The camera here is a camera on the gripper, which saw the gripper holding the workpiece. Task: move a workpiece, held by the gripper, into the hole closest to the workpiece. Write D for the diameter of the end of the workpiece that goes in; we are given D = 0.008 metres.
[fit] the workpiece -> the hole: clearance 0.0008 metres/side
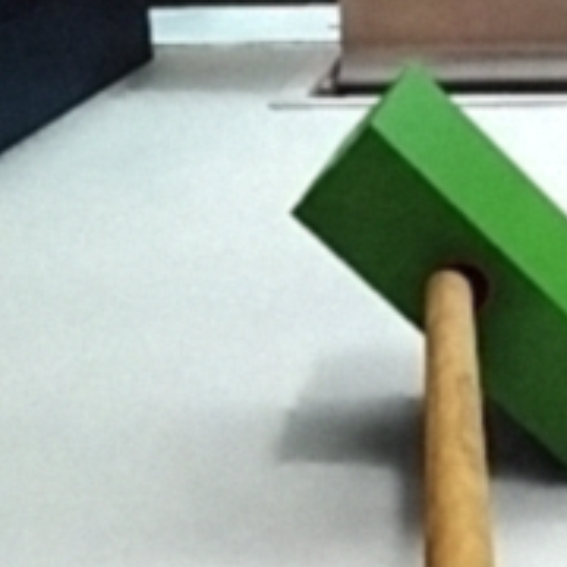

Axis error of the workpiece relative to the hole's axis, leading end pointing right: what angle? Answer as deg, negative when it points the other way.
-7
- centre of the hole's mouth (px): (462, 288)
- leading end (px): (447, 289)
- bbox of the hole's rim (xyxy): [435, 262, 489, 314]
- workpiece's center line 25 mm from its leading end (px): (450, 346)
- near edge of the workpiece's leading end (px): (453, 268)
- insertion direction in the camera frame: [0.09, -0.51, 0.86]
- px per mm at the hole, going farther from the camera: 5.4
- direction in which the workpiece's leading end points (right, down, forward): [-0.03, -0.51, 0.86]
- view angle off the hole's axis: 21°
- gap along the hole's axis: 0.7 mm
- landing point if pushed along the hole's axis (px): (448, 288)
